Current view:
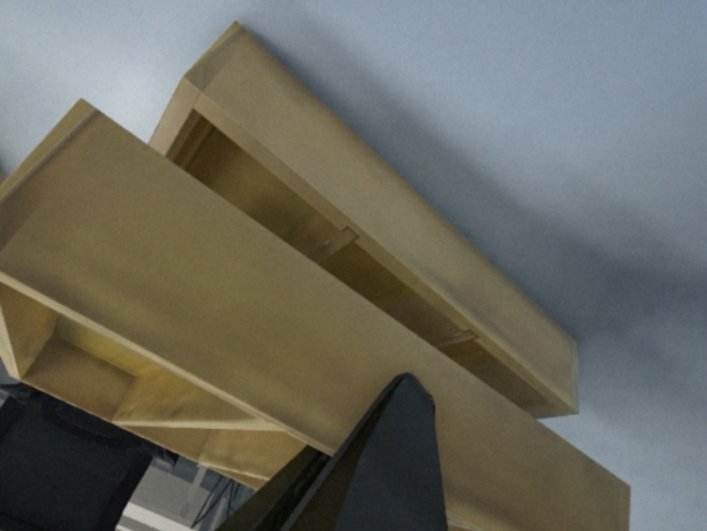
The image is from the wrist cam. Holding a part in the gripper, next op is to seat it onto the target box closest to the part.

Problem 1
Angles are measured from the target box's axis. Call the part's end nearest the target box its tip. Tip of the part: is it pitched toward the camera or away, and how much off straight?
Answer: Toward, 8.0°

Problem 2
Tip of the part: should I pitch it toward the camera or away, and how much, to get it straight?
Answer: Away, 8.0°

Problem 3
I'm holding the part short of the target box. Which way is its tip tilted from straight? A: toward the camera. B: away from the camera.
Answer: A

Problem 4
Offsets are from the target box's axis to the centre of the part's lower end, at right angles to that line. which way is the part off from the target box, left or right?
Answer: right

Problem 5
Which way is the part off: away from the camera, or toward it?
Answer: toward
